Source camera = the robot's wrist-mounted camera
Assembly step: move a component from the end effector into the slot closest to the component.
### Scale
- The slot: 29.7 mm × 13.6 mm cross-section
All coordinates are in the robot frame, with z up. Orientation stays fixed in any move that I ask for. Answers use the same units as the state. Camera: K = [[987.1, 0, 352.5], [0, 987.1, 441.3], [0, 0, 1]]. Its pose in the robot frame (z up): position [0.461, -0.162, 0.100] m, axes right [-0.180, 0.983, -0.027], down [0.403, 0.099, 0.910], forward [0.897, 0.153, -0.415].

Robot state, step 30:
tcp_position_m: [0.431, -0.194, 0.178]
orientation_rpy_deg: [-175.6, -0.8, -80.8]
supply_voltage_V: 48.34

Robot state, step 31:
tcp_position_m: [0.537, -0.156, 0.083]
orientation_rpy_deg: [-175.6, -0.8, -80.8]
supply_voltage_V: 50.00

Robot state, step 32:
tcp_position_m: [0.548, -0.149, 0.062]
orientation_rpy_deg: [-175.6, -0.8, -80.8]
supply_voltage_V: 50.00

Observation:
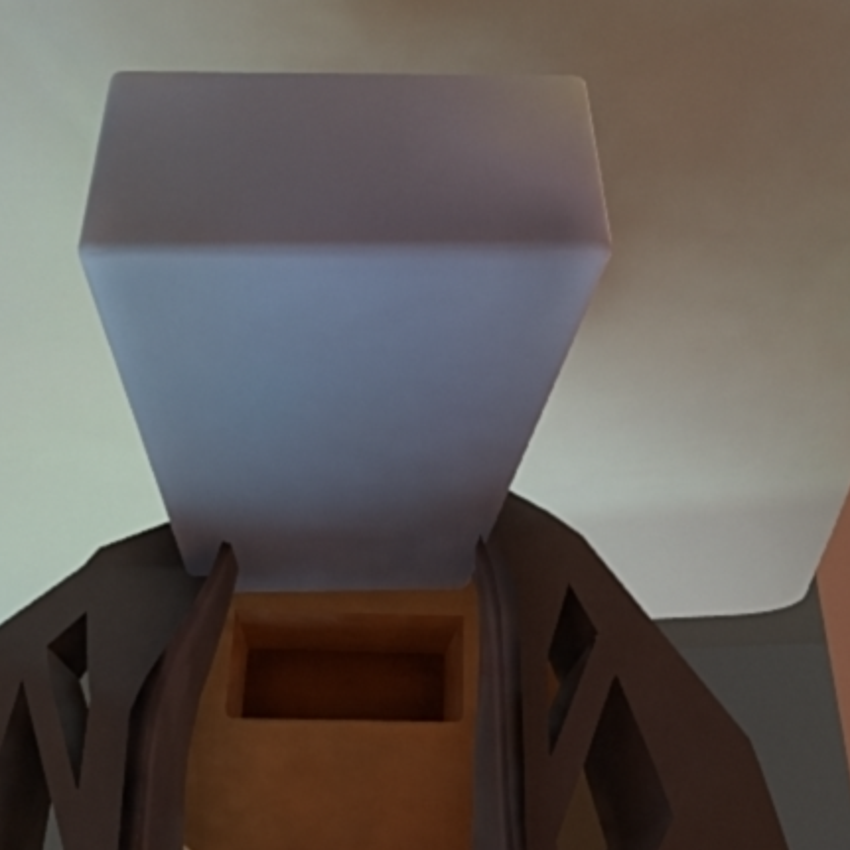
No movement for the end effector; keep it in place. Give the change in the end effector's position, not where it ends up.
[0.000, 0.000, 0.000]
